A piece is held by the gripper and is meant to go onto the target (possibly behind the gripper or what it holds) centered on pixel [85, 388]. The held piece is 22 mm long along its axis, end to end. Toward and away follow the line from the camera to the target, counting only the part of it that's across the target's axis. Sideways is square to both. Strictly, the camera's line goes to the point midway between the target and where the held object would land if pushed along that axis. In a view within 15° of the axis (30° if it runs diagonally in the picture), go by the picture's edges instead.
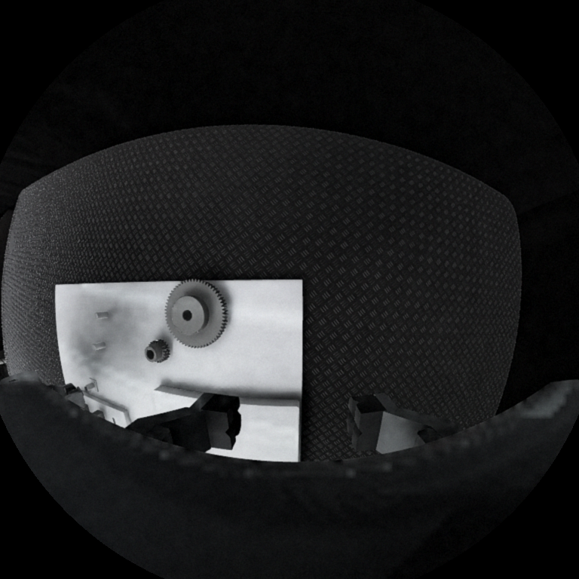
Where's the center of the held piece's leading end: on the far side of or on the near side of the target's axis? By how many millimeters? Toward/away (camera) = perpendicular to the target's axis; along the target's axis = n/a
Can't tell exactly from this view: probably between 4.0 mm to the near side and 10.0 mm to the far side. I'd look again from closer, or from another side.

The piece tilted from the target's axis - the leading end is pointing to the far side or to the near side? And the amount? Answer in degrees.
Can't tell exactly from this view: somewhere between 31.0 degrees to the near side and 1.0 degrees to the near side. A closer look or another angle would help.

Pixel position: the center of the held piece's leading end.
(80, 391)

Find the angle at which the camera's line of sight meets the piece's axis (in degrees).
80.5

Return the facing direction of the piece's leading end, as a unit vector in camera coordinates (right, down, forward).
[0.26, -0.22, 0.94]

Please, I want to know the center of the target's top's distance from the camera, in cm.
35.0 cm

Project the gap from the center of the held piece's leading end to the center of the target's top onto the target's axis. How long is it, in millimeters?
11.1 mm

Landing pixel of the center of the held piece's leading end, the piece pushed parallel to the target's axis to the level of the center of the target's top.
(86, 388)

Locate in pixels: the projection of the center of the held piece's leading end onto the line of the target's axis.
(80, 390)
